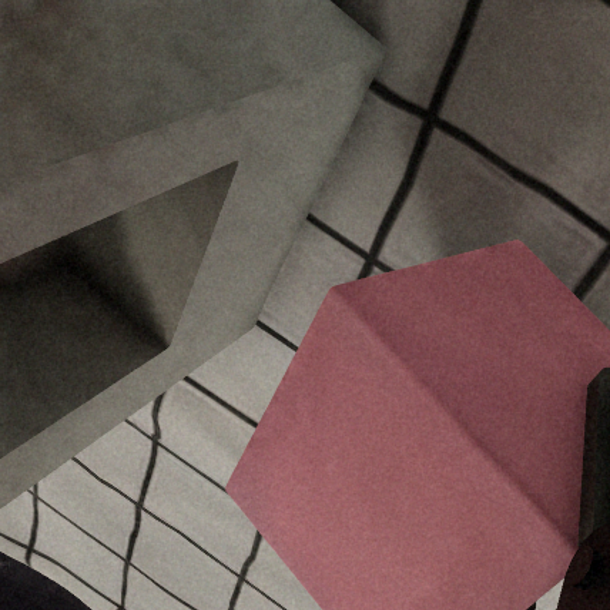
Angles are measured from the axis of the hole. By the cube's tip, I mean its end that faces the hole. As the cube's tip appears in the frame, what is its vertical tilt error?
Tip tilted up

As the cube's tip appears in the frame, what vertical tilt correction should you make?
Tip tilted down

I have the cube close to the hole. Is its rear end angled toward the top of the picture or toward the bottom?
Bottom

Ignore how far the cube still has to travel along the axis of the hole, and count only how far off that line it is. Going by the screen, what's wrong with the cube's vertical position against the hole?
It's high

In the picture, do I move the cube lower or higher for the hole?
Move it lower in the picture.

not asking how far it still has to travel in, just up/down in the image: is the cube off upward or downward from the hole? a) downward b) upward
b

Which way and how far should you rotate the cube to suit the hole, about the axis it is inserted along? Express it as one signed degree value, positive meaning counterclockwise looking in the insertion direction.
+2°

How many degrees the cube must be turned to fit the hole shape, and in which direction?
2° counterclockwise

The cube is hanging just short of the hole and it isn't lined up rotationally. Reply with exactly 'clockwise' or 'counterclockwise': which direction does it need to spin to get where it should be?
counterclockwise

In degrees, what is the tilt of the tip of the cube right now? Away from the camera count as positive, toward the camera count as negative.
+12°

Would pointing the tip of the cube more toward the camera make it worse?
No
